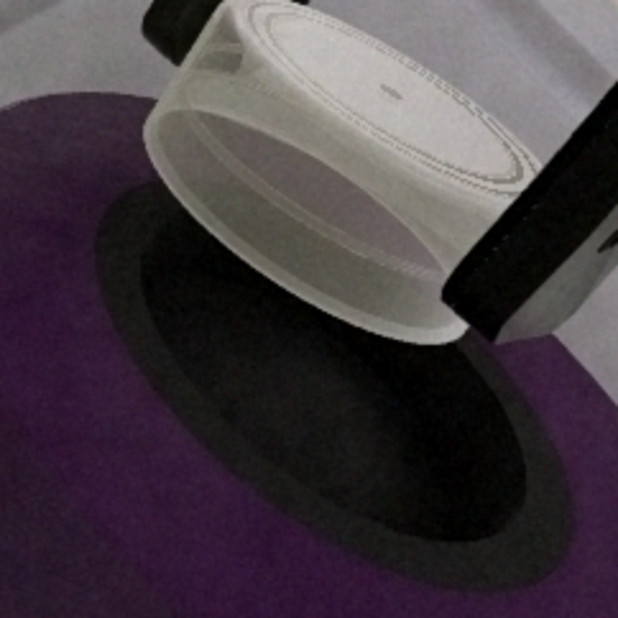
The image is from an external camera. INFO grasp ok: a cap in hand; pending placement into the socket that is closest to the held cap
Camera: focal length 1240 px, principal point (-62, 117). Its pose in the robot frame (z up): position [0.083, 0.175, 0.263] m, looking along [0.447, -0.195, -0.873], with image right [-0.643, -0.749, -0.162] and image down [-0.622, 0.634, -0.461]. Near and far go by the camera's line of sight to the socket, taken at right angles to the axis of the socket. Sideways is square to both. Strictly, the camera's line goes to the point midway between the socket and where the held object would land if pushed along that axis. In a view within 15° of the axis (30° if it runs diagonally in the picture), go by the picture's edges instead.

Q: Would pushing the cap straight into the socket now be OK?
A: No. Swing the cap's back end 4° towards the camera, pivoting on its leading end. Move the cap 11.9 mm right and 13.6 mm towards the camera. Then slide it straight in.
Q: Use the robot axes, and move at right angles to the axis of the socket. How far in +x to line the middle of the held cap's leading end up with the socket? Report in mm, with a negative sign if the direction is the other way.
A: -14.2
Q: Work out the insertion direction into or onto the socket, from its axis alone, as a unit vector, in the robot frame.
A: [0.00, 0.69, -0.72]
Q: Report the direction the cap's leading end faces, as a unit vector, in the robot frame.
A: [-0.03, 0.74, -0.67]
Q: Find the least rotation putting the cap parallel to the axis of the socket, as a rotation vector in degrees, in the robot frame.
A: [-4, -1, -1]
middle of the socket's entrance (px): (331, 355)
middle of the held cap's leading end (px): (303, 214)
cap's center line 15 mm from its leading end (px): (375, 114)
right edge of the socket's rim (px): (524, 502)
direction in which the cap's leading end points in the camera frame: [-0.43, 0.80, 0.43]
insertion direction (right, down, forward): [-0.40, 0.77, 0.49]
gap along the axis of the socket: 5.5 mm
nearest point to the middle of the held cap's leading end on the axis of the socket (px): (360, 320)
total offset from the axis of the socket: 18.1 mm
